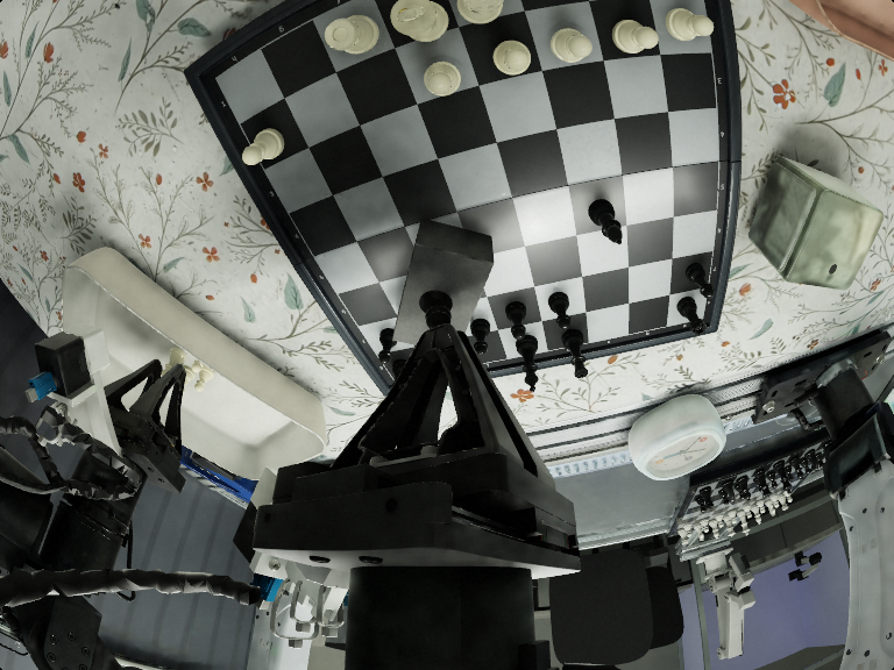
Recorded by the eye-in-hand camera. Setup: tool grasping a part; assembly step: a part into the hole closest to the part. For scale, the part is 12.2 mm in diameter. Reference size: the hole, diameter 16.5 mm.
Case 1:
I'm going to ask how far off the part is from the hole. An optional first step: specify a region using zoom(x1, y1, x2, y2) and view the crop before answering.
zoom(350, 260, 470, 380)
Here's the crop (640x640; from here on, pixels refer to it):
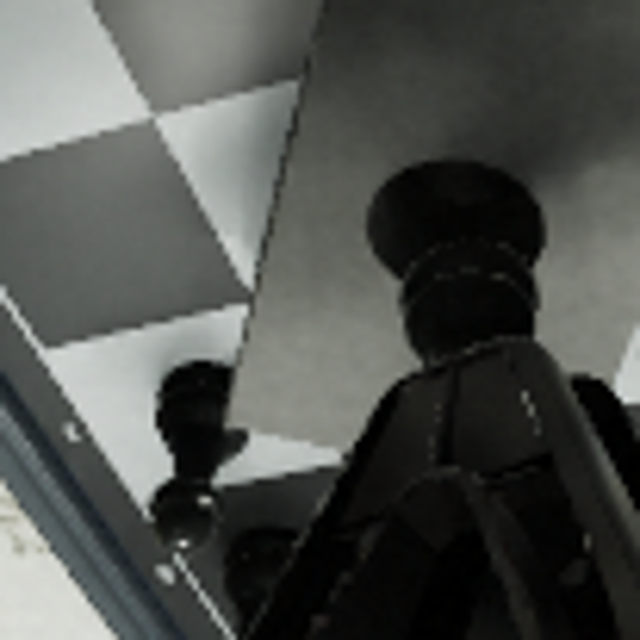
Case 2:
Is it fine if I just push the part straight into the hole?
No. Tilt the part's rear end 5° to the left and 3° nearer to the camera, pivoting on its leading end. Move the part 1.7 mm to the left. Then push it straight in.
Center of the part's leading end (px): (468, 287)
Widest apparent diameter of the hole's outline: 180 px
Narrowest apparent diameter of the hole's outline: 138 px
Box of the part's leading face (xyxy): [400, 237, 537, 335]
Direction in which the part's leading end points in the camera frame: [-0.04, -0.74, 0.67]
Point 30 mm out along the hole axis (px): (429, 466)
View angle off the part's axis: 45°
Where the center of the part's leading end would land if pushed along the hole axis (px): (474, 232)
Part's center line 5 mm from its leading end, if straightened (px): (465, 325)
